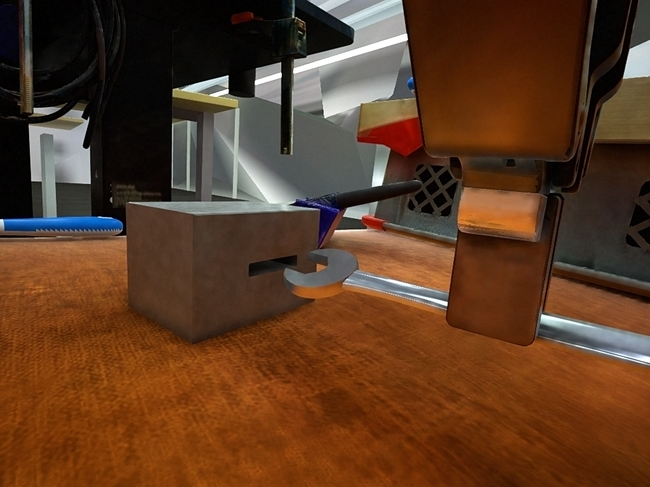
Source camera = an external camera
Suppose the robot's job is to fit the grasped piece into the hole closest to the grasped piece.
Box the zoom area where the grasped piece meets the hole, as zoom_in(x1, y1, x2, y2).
zoom_in(180, 130, 460, 410)
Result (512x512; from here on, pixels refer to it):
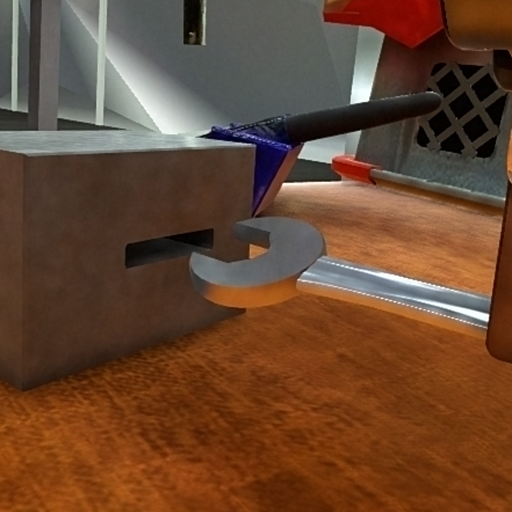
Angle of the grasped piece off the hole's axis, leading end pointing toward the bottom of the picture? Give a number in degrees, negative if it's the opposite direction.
0
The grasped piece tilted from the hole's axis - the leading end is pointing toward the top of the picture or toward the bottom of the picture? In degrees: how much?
0 deg
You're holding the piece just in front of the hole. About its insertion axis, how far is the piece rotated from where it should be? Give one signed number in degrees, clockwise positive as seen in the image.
-21°
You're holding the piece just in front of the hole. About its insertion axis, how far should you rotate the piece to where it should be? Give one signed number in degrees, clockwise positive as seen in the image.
+21°
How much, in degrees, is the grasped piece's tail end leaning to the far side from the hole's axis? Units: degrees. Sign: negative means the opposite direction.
-1
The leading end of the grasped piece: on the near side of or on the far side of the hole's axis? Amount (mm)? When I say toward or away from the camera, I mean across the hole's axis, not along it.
3.3 mm to the near side
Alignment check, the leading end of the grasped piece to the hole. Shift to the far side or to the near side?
far side
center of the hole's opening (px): (172, 246)
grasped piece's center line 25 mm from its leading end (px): (305, 270)
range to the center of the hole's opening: 16.2 cm
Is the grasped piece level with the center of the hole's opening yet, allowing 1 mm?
no
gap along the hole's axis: 13.9 mm
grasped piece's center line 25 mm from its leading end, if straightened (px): (306, 269)
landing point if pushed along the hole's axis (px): (165, 235)
